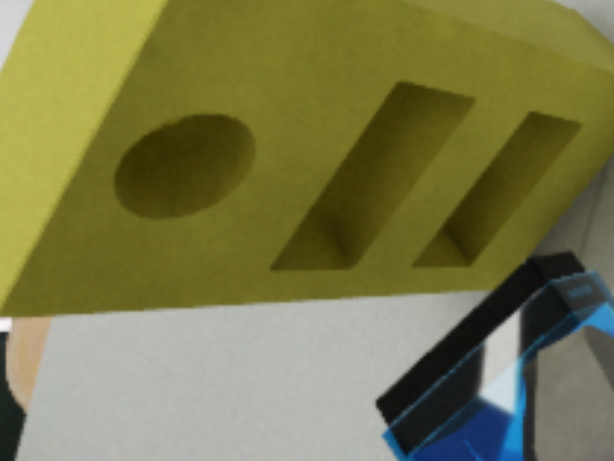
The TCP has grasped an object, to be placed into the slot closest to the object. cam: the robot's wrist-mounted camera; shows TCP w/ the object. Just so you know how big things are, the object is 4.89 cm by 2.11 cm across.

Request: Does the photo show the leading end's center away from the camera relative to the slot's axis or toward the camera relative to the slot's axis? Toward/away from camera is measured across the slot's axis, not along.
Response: Away
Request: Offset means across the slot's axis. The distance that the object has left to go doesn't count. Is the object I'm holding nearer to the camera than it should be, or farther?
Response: It's farther than it should be.
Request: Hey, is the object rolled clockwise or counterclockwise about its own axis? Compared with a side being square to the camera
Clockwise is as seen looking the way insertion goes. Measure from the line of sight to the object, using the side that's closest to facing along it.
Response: Counterclockwise
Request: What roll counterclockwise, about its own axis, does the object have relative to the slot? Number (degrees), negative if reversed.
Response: -2
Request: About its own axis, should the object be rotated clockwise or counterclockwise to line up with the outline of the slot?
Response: Counterclockwise
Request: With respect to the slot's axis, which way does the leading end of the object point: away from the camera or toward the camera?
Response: Toward
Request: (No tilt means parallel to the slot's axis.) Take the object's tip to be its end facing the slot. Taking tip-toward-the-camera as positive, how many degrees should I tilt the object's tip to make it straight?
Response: -10 degrees
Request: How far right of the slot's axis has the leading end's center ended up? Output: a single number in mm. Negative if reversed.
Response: 0.3
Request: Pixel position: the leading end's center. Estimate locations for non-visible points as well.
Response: (470, 324)
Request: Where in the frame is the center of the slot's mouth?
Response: (373, 184)
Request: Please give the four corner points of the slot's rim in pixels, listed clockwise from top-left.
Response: (398, 79), (478, 98), (352, 269), (267, 271)
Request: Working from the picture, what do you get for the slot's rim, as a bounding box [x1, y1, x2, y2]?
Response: [267, 79, 478, 271]
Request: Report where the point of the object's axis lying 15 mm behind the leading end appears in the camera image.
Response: (514, 390)
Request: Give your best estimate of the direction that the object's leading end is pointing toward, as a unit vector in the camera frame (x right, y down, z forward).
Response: [-0.55, -0.72, 0.43]
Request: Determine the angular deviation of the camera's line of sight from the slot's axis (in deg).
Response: 56°
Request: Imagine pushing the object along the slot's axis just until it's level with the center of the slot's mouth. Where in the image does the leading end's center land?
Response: (390, 207)
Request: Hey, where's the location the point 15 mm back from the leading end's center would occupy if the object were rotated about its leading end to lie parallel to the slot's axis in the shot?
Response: (513, 387)
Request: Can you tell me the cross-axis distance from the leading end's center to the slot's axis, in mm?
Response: 11.3 mm
